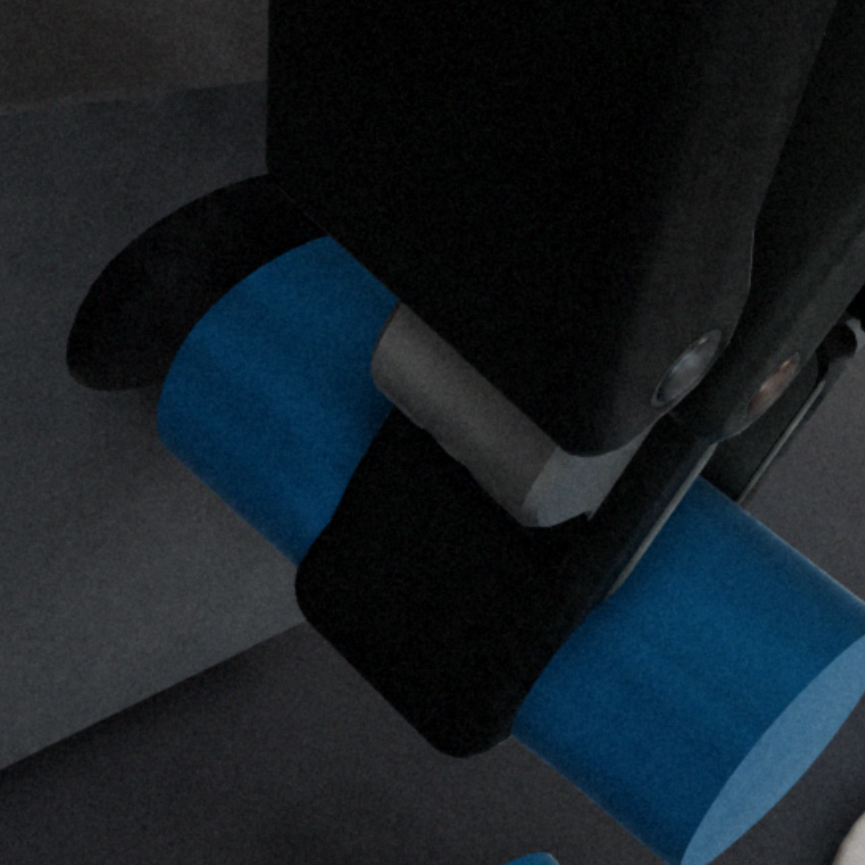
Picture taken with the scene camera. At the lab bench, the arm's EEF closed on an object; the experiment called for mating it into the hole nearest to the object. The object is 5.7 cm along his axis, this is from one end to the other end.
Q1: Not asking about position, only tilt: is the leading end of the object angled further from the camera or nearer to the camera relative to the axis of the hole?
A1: Further
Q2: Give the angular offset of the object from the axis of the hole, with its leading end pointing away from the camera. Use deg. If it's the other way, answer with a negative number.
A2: 3
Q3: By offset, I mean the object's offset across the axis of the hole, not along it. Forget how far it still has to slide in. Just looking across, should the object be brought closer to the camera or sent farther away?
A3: closer
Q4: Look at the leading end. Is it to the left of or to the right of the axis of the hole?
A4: Right
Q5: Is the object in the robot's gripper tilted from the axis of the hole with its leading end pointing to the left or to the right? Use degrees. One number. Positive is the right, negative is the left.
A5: -5
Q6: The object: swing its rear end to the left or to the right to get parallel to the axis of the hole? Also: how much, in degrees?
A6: Left, 5°
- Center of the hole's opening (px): [221, 280]
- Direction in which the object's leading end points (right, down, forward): [-0.77, -0.57, 0.30]
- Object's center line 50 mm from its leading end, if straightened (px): [688, 736]
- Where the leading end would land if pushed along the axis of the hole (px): [239, 285]
